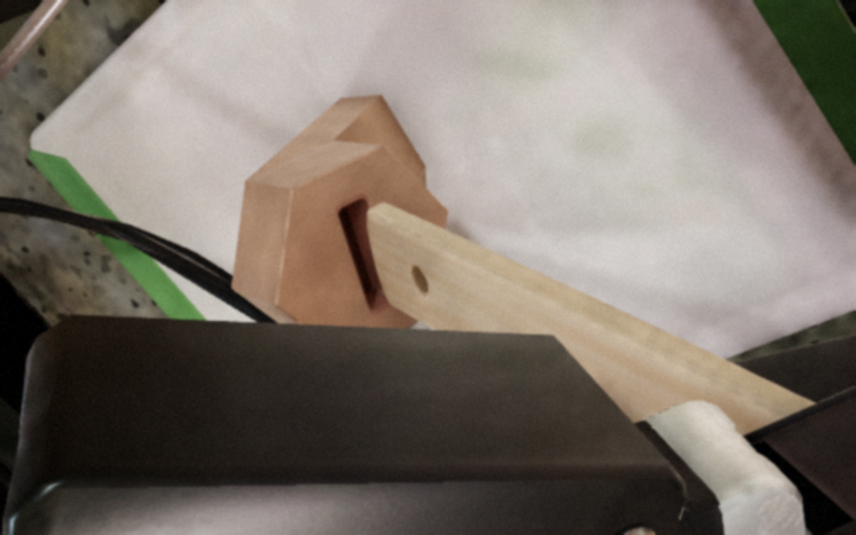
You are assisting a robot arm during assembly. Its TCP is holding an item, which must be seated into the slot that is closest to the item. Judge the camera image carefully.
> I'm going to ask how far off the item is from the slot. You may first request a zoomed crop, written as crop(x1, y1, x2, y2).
crop(280, 20, 750, 490)
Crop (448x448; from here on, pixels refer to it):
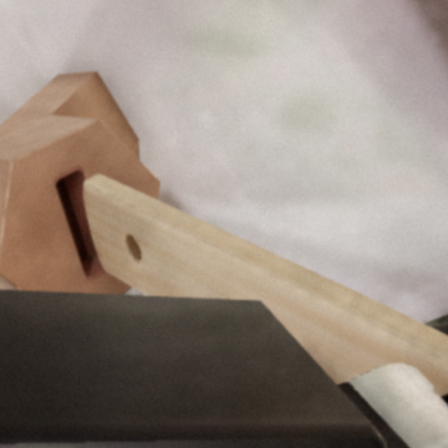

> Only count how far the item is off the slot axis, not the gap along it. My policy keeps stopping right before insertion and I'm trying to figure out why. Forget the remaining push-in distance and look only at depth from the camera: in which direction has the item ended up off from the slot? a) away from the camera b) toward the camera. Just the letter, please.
b

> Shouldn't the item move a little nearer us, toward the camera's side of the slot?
No

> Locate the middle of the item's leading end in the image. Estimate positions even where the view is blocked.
(96, 219)

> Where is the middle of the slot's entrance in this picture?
(84, 224)

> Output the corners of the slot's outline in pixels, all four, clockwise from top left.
(54, 181), (81, 168), (111, 264), (86, 279)

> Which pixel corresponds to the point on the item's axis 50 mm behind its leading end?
(211, 280)

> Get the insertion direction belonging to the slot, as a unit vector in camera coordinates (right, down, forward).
[-0.61, -0.15, 0.78]

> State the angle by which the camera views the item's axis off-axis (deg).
35.4 degrees

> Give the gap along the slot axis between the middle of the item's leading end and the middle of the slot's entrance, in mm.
14.0 mm

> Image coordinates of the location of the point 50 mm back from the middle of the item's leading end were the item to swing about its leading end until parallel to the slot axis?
(222, 251)

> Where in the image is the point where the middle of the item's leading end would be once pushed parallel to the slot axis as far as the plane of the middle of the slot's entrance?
(67, 212)

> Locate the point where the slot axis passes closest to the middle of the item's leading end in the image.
(112, 231)
